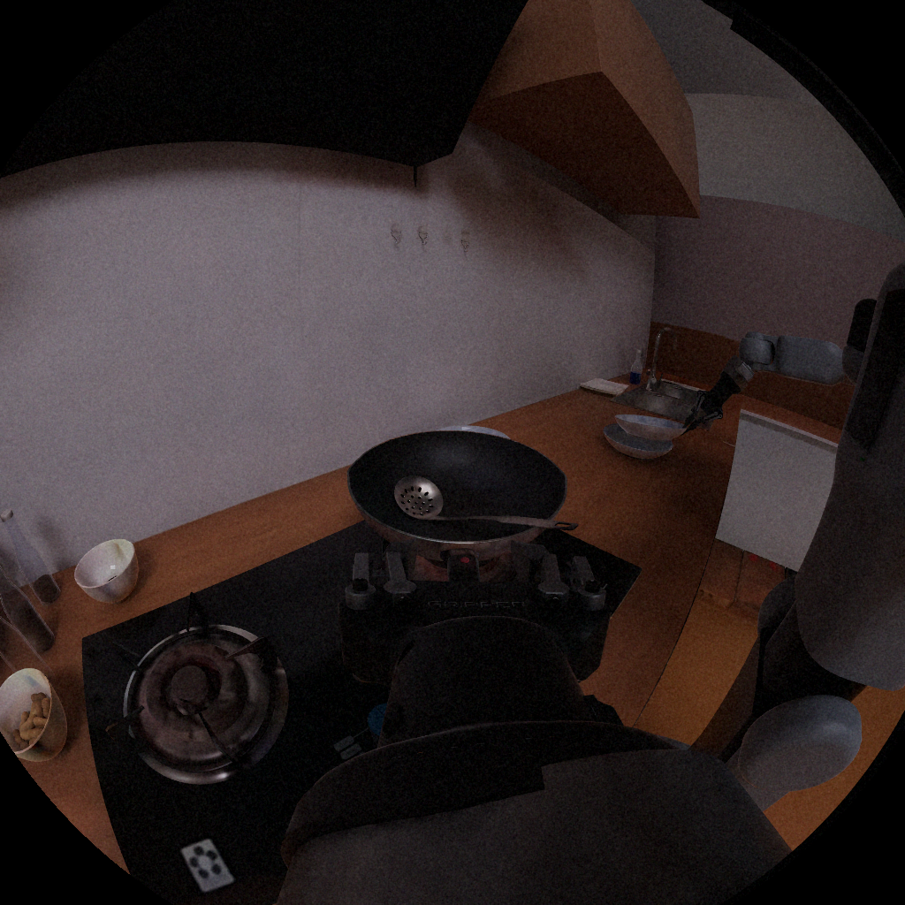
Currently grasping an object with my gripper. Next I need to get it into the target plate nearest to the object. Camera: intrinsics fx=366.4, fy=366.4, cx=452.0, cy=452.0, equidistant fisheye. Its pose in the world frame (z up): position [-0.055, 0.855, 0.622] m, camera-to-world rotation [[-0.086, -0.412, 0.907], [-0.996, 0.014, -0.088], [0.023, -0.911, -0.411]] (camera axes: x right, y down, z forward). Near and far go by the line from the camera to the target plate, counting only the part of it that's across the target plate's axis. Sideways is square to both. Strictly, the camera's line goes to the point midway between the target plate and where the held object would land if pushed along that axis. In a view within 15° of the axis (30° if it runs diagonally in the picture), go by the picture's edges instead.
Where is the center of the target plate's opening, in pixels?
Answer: [638, 436]
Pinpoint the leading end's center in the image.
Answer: [649, 436]
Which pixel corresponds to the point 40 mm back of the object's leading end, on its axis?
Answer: [651, 421]
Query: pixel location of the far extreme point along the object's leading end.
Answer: [649, 432]
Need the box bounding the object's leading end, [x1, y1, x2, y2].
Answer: [626, 431, 672, 441]
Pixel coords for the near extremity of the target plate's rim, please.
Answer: [635, 448]
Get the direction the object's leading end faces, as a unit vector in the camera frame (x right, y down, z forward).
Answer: [-0.03, 0.97, 0.25]
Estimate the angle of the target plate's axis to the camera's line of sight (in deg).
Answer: 72°
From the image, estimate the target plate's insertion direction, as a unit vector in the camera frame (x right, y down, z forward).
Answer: [-0.02, 0.91, 0.41]
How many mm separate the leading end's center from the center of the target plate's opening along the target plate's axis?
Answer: Unclear at this size: about 0 to 97 mm. A closer look would help.
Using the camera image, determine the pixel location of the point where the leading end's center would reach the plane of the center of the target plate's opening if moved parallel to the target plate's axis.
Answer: [648, 440]
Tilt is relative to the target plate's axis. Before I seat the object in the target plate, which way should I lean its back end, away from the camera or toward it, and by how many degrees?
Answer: Toward the camera, by 9 degrees.
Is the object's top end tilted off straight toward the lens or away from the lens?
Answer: Away from the lens, 9 degrees.
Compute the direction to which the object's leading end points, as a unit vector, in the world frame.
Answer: [-0.17, 0.03, -0.99]
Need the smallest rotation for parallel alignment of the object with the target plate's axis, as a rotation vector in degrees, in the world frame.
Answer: [-1, -10, 0]
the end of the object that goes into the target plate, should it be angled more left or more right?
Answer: left
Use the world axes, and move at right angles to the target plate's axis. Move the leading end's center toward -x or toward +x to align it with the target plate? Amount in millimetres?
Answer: Can't tell exactly from this view: somewhere between 20.0 mm +x and 38.0 mm +x. I'd look again from closer, or from another side.
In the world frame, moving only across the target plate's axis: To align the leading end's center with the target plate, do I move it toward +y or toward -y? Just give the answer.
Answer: +y
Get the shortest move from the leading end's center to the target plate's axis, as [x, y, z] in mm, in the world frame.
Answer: [31.2, 12.6, 0.0]
